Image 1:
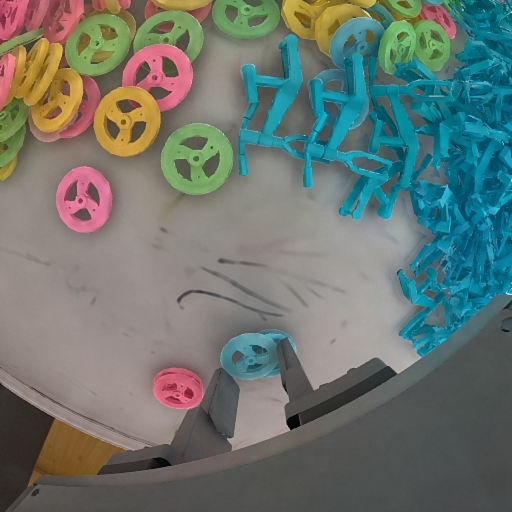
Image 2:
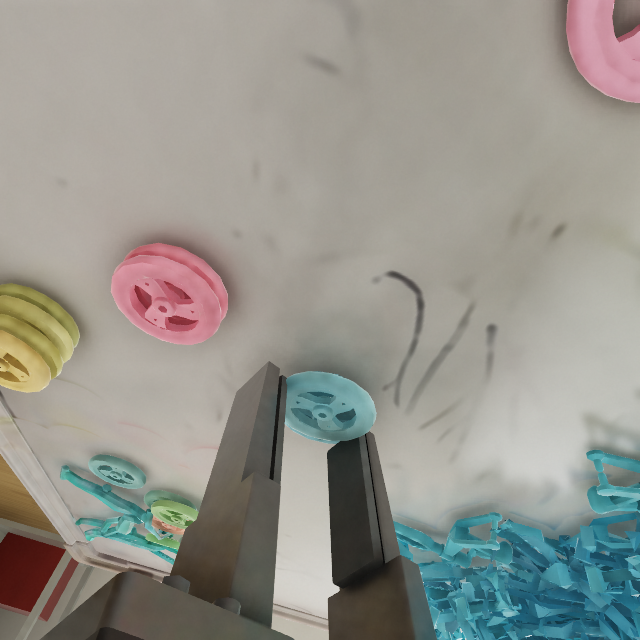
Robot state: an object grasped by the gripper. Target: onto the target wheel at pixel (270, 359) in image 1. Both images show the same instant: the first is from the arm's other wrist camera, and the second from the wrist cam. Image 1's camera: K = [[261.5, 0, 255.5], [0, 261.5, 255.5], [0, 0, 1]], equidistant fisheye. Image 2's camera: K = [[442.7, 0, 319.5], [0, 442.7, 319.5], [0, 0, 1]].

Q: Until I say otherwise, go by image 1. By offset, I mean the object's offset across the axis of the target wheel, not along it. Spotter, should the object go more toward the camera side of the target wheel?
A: No
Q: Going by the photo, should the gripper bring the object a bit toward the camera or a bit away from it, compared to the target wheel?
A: A bit away from the camera, 8 mm.
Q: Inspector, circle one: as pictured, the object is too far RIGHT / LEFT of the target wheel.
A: Left
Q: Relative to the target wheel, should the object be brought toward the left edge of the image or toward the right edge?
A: It should be brought toward the right edge.
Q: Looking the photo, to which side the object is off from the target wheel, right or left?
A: Left
